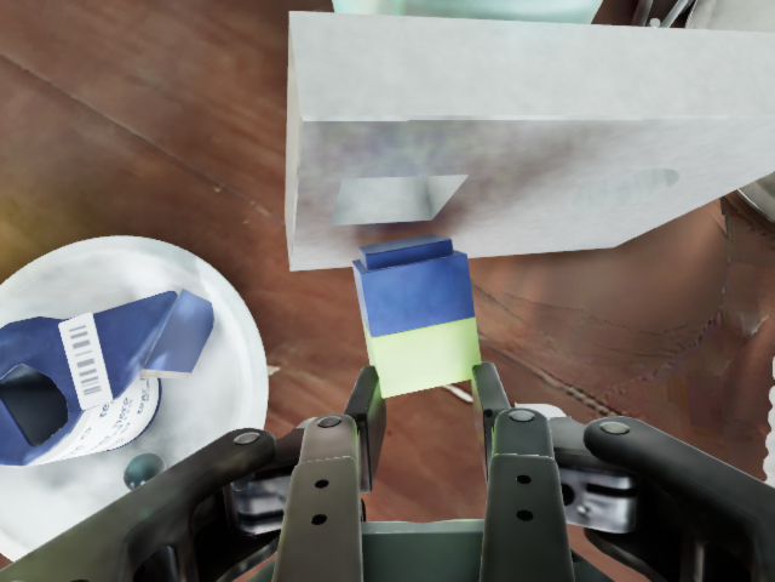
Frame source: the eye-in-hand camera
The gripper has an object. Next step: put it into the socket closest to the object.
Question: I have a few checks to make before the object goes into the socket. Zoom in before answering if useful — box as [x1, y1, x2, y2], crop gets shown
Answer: [240, 90, 590, 440]
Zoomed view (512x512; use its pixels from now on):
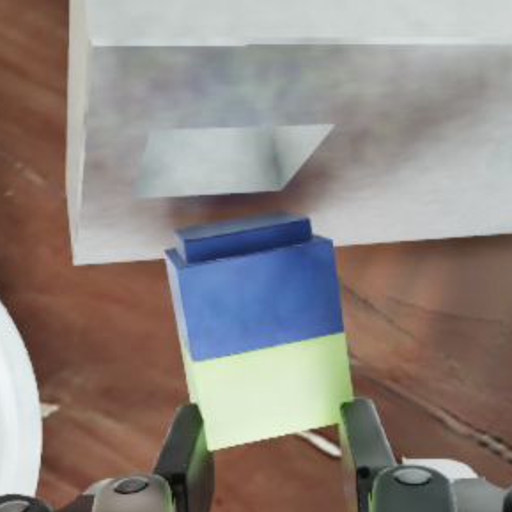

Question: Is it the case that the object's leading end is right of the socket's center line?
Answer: Yes

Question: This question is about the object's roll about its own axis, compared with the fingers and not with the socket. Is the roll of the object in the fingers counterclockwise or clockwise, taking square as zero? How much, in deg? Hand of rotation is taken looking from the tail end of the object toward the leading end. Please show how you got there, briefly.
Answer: Across its leading end, its midline runs from [177, 235] to [297, 213]
Square in the fingers, that would run from [177, 233] to [299, 214]
So it's rolled about 14° clockwise
Answer: Clockwise, 14°

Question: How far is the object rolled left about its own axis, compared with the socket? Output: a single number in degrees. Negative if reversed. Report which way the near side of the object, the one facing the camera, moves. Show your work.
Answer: Across its leading end, its midline runs from [177, 235] to [297, 213]
Matched to the socket, that would run from [178, 235] to [294, 213]
So it's rolled about 7° left
Answer: +7

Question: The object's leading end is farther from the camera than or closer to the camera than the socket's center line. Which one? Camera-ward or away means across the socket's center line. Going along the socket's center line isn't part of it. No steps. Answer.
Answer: Farther

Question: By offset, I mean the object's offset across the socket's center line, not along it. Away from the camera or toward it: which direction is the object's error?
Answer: Away from the camera.

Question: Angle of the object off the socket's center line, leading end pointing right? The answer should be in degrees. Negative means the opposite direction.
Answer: -1

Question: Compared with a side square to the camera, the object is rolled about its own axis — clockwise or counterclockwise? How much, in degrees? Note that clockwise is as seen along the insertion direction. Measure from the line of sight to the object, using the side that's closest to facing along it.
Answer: Clockwise, 9°

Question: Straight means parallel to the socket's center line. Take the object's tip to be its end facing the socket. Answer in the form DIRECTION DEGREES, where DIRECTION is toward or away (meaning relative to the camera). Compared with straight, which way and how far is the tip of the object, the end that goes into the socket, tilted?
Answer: toward 23

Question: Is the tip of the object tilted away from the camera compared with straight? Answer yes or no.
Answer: no

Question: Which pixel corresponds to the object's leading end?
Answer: [237, 224]

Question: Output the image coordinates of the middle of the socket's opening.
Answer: [224, 164]

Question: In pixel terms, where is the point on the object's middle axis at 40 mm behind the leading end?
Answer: [265, 397]

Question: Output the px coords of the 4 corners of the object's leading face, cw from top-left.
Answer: [171, 229], [282, 210], [314, 217], [184, 241]

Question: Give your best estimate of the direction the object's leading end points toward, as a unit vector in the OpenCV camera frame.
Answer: [-0.16, -0.97, -0.20]

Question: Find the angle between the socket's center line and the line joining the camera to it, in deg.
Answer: 69°

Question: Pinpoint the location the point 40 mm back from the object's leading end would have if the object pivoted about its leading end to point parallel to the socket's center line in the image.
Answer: [264, 409]

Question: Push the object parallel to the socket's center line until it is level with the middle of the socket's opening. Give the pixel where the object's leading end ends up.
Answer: [232, 187]

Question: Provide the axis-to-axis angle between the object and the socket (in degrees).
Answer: 23°
